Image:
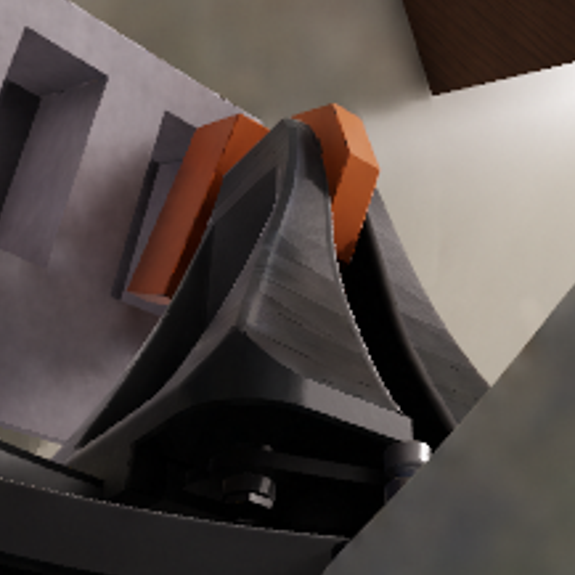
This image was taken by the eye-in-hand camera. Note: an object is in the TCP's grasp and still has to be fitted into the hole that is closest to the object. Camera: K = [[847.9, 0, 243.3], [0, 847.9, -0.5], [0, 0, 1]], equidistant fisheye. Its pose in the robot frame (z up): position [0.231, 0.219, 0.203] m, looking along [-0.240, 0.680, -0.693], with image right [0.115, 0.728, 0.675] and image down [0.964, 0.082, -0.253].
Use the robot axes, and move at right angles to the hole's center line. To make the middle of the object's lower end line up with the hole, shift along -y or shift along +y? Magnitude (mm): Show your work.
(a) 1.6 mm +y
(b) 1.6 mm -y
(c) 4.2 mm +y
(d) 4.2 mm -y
Move down in the image ≈ -1.8 mm, along [1.00, -0.02, 0.00]
Move farther from the camera ≈ -1.6 mm, along [0.02, 1.00, 0.00]
y: -1.8 × -0.02 + -1.6 × 1.0 = -1.6 mm
Answer: b

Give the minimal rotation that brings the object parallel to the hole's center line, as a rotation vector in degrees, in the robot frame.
[-15, 1, 0]

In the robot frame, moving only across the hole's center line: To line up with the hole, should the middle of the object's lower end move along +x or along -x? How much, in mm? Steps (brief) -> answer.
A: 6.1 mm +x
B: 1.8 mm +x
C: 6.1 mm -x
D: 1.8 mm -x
Move down in the image ≈ -1.8 mm, along [1.00, -0.02, 0.00]
Move farther from the camera ≈ -1.6 mm, along [0.02, 1.00, 0.00]
x: -1.8 × 1.0 + -1.6 × 0.02 = -1.8 mm
Answer: D

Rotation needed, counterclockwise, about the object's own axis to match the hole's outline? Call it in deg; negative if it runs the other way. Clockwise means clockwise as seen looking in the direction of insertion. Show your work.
Across its leading end, its midline runs from (162, 308) to (229, 145)
Matched to the hole, that would run from (168, 311) to (223, 142)
So it's rolled about 5° clockwise
Answer: 5

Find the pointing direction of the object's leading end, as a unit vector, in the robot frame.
[0.01, 0.26, -0.96]

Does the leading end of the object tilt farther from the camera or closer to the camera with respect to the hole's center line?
farther

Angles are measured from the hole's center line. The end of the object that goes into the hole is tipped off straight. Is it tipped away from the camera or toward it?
away

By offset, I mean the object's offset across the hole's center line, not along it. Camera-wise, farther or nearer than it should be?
Farther

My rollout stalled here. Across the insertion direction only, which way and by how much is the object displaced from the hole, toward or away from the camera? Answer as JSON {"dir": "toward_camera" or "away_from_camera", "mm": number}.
{"dir": "away_from_camera", "mm": 1.6}
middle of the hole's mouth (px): (176, 218)
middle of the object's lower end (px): (196, 225)
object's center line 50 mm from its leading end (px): (319, 211)
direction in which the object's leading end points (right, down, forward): [-0.46, 0.28, 0.85]
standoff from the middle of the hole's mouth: 4.8 mm
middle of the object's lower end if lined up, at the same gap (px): (190, 217)
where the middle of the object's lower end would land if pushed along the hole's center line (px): (183, 226)
